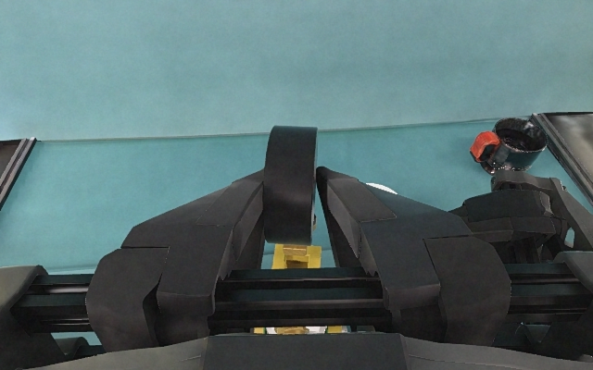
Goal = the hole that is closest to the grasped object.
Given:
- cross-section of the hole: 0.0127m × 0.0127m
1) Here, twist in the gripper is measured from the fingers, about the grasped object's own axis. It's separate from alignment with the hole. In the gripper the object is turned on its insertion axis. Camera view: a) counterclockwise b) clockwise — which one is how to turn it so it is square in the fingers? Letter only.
a

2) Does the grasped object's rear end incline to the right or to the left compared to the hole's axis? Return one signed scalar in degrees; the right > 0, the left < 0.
-1

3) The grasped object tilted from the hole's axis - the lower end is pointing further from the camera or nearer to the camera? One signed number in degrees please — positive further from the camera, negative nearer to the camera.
-1

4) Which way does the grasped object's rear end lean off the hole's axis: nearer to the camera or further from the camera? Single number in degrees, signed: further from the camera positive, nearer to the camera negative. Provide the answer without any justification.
1

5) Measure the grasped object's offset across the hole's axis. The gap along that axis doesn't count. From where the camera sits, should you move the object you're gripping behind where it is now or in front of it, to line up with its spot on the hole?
In front

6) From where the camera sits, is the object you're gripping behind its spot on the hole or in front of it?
Behind

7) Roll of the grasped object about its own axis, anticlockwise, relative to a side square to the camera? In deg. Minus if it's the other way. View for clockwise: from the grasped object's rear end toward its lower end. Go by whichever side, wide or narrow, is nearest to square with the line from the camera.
-7

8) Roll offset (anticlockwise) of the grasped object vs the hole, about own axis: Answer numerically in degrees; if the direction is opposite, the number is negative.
1

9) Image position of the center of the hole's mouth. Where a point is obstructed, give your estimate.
(296, 264)

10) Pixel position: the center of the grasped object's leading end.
(296, 247)

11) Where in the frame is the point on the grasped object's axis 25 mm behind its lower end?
(294, 220)

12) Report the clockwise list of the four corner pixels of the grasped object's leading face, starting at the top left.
(286, 237), (307, 239), (305, 257), (284, 255)

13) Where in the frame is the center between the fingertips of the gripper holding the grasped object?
(295, 169)

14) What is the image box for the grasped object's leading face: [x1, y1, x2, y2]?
[284, 237, 307, 257]

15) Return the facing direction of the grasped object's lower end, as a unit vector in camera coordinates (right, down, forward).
[0.02, 0.65, 0.76]

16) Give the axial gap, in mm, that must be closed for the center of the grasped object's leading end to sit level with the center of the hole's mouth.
12 mm

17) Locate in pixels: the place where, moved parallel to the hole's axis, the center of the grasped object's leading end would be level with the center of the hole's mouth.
(296, 258)
